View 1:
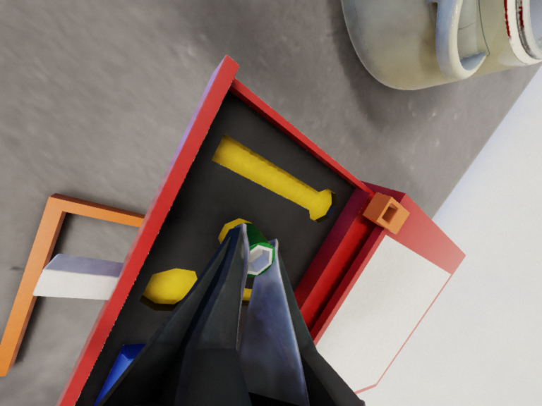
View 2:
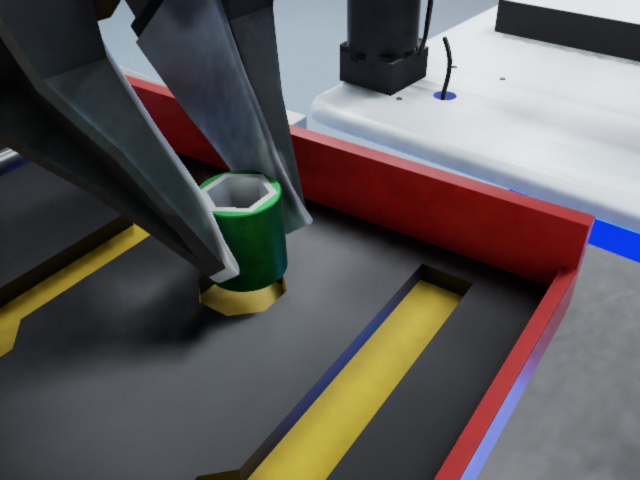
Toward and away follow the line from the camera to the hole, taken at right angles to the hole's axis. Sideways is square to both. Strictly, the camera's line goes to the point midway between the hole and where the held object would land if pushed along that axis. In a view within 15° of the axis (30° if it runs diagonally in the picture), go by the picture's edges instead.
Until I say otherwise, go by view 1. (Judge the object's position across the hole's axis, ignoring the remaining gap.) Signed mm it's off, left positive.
-2.3 mm
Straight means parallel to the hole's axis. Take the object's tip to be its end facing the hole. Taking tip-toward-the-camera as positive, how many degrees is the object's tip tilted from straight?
2 degrees
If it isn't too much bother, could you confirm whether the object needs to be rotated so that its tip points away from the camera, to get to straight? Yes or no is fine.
Yes
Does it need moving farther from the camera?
Yes.
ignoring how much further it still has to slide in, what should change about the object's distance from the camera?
make it farther
